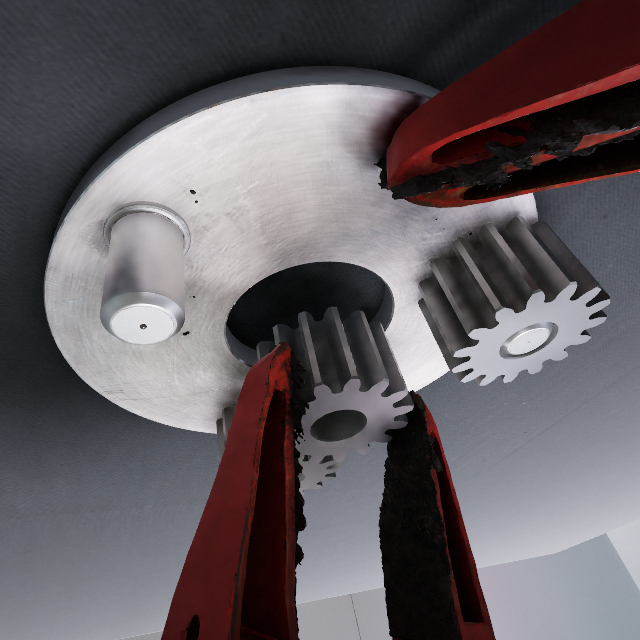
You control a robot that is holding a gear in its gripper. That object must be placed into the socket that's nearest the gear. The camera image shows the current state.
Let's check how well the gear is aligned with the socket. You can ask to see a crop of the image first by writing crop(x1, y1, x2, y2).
crop(100, 110, 450, 460)
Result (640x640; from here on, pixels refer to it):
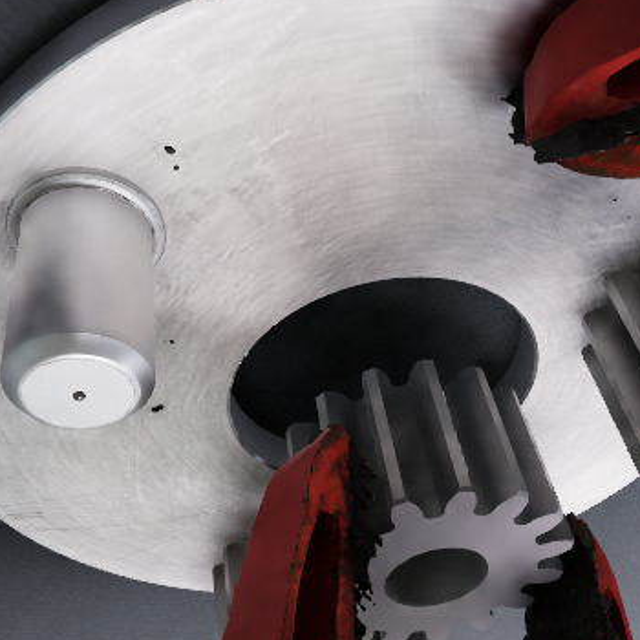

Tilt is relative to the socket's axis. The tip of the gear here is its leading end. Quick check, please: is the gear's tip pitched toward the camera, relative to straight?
No

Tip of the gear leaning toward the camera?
No

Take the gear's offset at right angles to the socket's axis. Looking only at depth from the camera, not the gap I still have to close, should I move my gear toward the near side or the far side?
Toward the near side.

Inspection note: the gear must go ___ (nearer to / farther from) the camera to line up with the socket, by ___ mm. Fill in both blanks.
Nearer to, 10.1 mm

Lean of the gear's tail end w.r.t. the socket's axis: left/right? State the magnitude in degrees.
left, 0.7 deg

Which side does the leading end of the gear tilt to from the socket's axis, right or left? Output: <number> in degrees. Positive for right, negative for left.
0.7

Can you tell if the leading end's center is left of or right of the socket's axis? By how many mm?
right, 0.5 mm
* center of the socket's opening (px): (387, 395)
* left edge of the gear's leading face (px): (283, 480)
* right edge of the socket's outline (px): (536, 356)
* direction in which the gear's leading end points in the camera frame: [-0.19, -0.70, 0.69]
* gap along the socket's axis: 4.4 mm
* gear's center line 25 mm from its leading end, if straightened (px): (439, 583)
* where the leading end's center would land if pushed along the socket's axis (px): (399, 429)
